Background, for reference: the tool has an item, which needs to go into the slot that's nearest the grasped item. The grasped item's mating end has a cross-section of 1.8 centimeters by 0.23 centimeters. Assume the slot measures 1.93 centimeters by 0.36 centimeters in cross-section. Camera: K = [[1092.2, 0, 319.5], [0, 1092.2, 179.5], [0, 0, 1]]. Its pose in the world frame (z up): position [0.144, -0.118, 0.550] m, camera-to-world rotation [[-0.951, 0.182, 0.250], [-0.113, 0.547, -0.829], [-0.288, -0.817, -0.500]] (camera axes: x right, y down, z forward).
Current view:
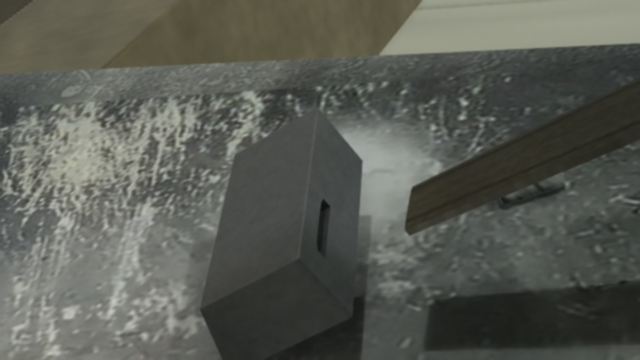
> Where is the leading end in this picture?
(410,209)
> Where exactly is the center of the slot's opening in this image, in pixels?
(323,226)
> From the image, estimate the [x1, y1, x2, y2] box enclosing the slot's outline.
[317, 198, 330, 258]
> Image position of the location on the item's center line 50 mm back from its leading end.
(613,116)
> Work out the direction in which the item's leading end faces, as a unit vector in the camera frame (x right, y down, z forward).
[-0.81, 0.40, 0.44]
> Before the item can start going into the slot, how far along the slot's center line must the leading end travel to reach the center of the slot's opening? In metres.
0.0216 m
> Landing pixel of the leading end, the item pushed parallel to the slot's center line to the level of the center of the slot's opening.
(333,249)
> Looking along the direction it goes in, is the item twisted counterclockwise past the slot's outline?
No.
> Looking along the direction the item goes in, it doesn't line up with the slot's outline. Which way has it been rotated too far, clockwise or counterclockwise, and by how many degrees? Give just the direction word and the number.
clockwise 6
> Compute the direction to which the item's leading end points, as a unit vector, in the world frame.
[0.95, -0.05, -0.31]
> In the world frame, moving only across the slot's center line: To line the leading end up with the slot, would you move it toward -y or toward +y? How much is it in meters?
-y, 0.0034 m
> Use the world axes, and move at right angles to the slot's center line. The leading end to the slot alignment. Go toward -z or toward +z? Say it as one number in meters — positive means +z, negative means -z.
0.0045
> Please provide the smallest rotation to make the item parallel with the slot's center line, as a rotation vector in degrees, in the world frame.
[1, 1, 3]
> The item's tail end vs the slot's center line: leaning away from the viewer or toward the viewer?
toward
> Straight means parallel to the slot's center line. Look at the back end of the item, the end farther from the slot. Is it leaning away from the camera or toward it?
Toward it
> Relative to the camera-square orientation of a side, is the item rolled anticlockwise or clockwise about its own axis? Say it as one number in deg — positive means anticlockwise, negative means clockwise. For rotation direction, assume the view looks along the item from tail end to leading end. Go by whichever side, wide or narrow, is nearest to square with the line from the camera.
29
